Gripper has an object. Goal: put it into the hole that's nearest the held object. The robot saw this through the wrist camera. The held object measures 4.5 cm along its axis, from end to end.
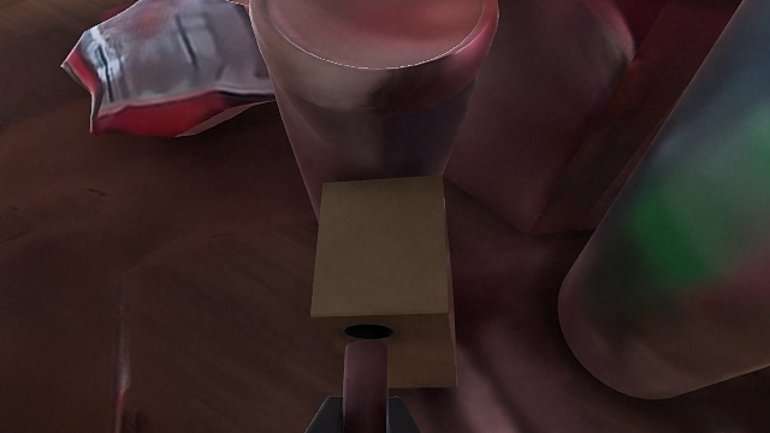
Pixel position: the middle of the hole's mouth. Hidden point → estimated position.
(368, 332)

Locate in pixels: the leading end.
(366, 348)

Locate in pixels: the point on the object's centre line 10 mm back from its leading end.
(365, 391)

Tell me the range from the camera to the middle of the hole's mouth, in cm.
12.2 cm

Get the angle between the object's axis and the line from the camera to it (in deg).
69.0°

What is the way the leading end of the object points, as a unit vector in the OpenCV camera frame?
[0.01, -0.81, 0.58]

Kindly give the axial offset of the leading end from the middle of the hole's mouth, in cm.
0.33 cm

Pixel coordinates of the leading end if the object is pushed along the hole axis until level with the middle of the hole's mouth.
(367, 334)

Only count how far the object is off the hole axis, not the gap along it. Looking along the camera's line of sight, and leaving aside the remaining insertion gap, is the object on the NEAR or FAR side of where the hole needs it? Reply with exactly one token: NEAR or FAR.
FAR

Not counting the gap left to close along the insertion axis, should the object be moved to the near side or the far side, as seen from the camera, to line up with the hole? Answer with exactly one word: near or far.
near

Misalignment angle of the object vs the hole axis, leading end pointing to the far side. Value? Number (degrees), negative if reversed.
5.9

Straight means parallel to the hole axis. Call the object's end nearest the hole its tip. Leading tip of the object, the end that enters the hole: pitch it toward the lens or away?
Toward the lens

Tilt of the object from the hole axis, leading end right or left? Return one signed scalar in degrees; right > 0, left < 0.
-0.5

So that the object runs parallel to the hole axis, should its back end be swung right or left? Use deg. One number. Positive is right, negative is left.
-0.5
